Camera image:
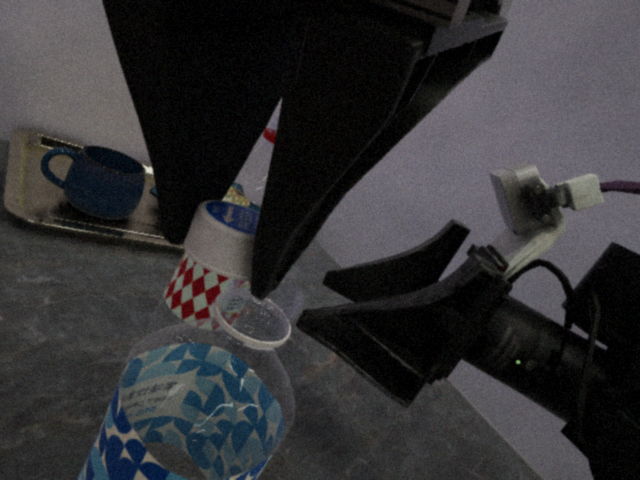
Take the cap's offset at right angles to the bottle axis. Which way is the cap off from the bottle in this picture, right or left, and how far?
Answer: Left, 17.5 mm
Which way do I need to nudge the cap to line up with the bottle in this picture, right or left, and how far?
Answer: Right, 17.5 mm
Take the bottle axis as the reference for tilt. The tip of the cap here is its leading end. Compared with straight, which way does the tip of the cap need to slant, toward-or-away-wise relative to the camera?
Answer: Away from the camera
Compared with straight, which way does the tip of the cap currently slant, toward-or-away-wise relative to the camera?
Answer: Toward the camera
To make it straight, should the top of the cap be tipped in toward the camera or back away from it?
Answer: It should be tipped 2 degrees in toward the camera.
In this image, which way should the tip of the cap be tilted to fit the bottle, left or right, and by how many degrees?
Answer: Left, 5 degrees
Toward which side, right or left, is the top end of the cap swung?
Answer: left
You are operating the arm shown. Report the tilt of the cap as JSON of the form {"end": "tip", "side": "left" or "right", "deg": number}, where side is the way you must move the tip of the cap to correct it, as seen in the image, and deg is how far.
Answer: {"end": "tip", "side": "left", "deg": 5}
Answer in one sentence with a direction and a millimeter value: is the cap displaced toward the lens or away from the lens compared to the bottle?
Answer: It is displaced 2.5 mm toward the lens.
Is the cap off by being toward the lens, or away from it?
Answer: Toward the lens, 2.5 mm.
